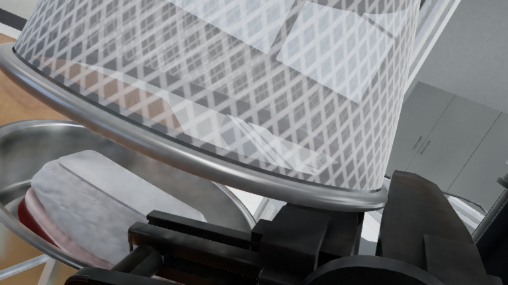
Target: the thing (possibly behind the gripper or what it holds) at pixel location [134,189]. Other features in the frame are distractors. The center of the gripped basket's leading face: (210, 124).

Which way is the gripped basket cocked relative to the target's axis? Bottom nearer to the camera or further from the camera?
Nearer
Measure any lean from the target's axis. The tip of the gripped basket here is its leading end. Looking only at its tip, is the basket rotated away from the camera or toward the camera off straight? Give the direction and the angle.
Toward the camera, 4°
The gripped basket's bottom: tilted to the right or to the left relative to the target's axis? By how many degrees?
6° right
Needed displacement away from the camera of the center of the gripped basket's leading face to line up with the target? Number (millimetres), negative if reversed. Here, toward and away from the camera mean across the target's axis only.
4.7
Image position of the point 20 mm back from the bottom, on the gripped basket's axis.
(234, 63)
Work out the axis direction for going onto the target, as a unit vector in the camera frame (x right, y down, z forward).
[-0.46, 0.86, 0.21]
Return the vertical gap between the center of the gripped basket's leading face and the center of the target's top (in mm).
32.1
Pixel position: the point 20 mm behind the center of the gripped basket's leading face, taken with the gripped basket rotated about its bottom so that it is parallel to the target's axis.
(240, 66)
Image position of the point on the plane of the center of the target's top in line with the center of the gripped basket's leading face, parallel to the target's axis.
(166, 210)
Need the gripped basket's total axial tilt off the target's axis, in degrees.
7
